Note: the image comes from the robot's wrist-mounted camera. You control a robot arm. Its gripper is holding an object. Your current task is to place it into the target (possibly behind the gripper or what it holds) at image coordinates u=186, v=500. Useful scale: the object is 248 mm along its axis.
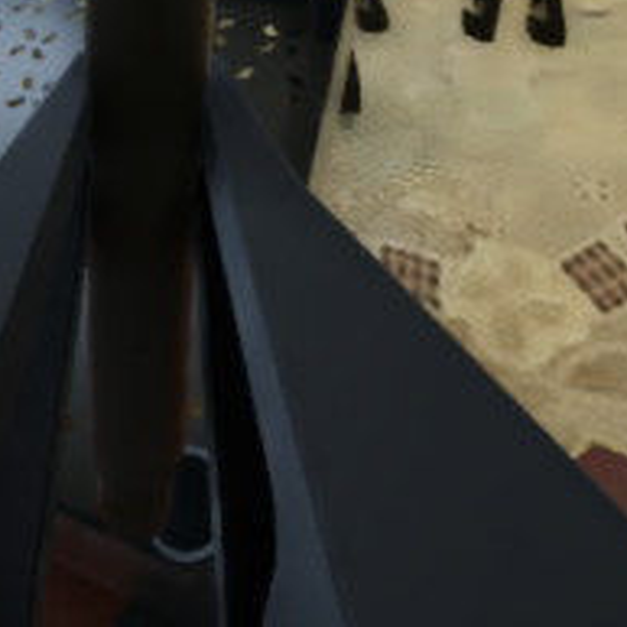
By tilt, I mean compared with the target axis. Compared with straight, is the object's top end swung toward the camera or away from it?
The top end is swung away from the camera.
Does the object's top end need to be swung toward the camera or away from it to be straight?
The top end needs to be swung toward the camera.
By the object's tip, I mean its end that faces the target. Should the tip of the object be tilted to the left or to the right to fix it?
The tip should be tilted to the right.
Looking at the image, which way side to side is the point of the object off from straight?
Left
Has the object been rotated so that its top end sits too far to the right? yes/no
yes
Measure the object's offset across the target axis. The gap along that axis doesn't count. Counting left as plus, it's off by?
8.8 mm
